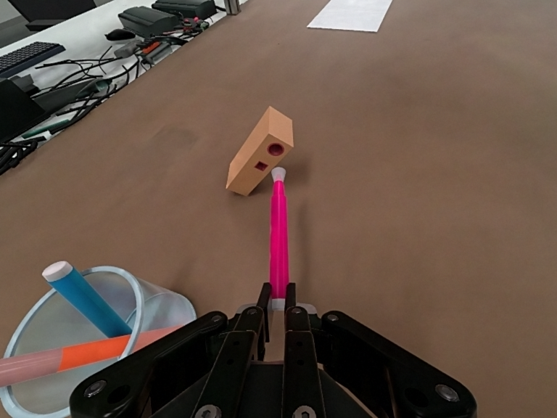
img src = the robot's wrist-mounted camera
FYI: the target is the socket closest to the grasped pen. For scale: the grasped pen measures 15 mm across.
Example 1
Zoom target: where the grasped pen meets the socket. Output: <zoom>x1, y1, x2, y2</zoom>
<zoom>240, 130, 340, 230</zoom>
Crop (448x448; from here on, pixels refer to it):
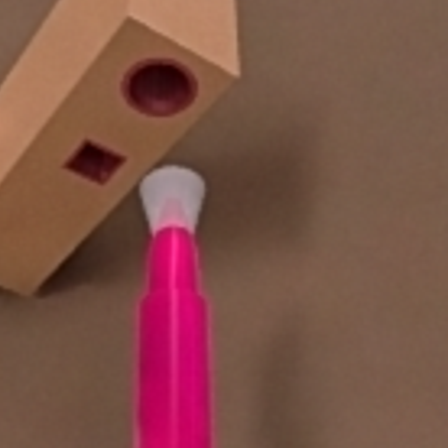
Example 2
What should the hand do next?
Move the grasped pen 0.32 cm left and 0.16 cm to the far side. Then guide it straight in.
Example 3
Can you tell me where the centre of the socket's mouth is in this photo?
(159, 88)
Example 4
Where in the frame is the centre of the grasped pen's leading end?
(172, 183)
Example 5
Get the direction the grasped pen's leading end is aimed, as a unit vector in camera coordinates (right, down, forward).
[0.00, -0.85, 0.52]
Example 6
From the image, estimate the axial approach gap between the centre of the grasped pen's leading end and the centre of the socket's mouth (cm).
3.35
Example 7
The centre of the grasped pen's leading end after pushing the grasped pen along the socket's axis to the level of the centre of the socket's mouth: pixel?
(172, 83)
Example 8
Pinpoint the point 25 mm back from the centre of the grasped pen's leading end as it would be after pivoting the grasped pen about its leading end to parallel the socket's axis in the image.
(172, 269)
